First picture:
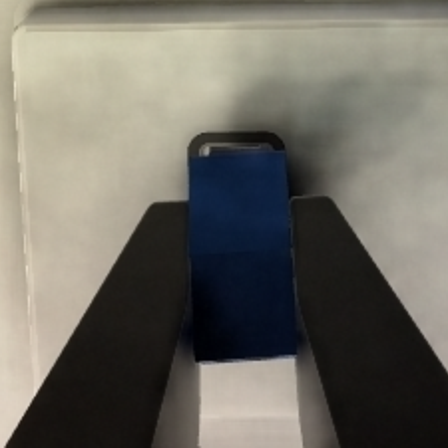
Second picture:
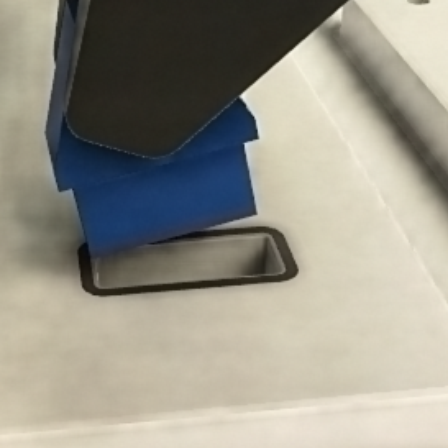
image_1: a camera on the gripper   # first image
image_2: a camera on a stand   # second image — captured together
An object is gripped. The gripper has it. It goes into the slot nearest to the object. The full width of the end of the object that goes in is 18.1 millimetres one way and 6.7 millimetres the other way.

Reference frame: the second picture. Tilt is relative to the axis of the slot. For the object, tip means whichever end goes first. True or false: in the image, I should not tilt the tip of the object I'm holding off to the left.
False
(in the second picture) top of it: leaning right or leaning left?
left
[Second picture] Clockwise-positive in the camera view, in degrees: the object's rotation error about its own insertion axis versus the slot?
-2.9°
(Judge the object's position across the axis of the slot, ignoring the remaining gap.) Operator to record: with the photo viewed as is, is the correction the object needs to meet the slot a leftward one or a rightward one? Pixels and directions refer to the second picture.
Rightward
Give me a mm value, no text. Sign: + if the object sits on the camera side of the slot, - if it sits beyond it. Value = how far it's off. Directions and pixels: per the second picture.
-0.6
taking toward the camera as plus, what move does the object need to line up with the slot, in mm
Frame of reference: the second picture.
+0.6 mm
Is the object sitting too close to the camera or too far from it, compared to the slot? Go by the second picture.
Too far
